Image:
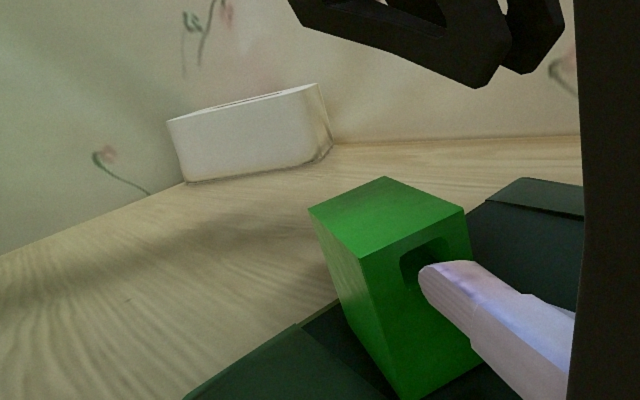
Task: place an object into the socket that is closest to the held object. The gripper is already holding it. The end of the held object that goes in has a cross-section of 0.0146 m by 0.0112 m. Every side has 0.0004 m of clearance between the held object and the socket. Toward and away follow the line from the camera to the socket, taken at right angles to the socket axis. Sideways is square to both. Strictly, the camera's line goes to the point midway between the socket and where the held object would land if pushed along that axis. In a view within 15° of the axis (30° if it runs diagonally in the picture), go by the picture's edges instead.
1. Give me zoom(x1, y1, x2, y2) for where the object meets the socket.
zoom(320, 100, 620, 400)
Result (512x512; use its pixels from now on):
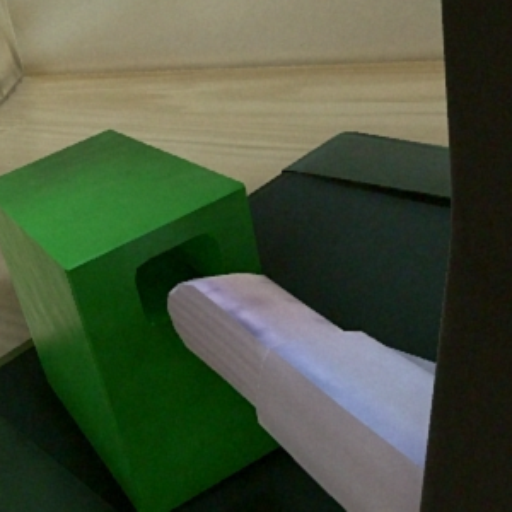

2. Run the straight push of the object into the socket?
No. Tilt the object's tail end 2 degrees up in the image, pivoting on its leading end. Twist it 19 degrees counterclockwise, as seen from its tail end. Move the object 0.6 mm toward the camera. Then guide it straight in.
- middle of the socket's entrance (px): (181, 278)
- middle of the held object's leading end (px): (205, 295)
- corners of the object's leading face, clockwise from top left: (169, 278), (245, 267), (239, 310), (164, 322)
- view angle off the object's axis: 45 degrees
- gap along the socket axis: 5.4 mm
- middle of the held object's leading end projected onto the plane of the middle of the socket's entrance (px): (184, 280)
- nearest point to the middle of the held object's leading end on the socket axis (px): (202, 293)
